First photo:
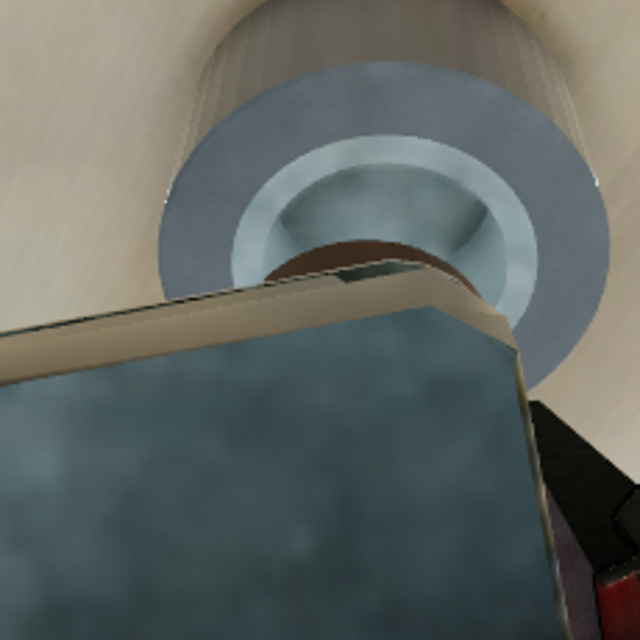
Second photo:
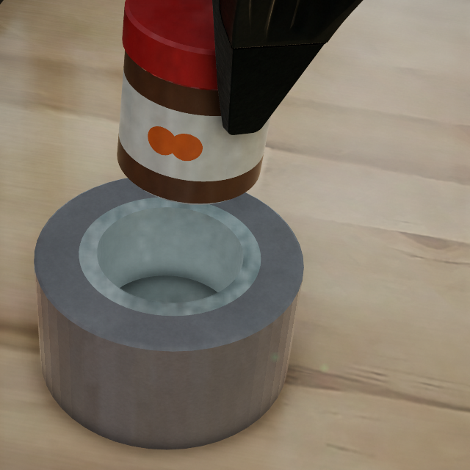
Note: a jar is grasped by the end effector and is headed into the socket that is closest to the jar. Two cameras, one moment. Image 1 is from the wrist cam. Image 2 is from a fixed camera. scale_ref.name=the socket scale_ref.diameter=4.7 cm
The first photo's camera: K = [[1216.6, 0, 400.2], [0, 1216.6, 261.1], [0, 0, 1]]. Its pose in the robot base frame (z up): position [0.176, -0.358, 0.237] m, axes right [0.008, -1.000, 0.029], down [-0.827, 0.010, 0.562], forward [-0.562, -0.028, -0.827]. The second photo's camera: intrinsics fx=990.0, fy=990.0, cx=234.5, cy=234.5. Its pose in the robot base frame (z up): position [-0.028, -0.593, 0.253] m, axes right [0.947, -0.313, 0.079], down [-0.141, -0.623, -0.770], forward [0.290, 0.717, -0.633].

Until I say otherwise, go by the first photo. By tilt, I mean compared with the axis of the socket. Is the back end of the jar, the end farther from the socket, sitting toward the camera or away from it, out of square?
Toward the camera
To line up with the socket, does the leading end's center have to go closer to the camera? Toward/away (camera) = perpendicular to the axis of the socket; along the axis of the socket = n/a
No
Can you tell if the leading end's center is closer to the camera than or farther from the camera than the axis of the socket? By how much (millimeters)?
Closer, 5.7 mm
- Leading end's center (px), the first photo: (364, 347)
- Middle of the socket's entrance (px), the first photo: (385, 270)
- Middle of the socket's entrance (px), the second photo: (170, 252)
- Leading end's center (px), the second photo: (188, 164)
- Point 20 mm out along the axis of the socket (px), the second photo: (173, 203)
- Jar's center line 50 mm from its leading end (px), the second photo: (208, 16)
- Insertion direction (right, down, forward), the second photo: [-0.08, 0.77, 0.63]
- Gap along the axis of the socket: 31.0 mm
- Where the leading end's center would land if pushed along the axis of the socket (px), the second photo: (184, 242)
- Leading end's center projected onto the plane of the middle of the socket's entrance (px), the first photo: (363, 245)
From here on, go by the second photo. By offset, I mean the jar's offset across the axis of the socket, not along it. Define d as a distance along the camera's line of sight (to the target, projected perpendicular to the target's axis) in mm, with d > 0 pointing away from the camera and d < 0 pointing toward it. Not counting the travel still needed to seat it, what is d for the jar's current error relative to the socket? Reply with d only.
5.6
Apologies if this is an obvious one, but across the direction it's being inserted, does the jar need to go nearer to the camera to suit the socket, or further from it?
nearer
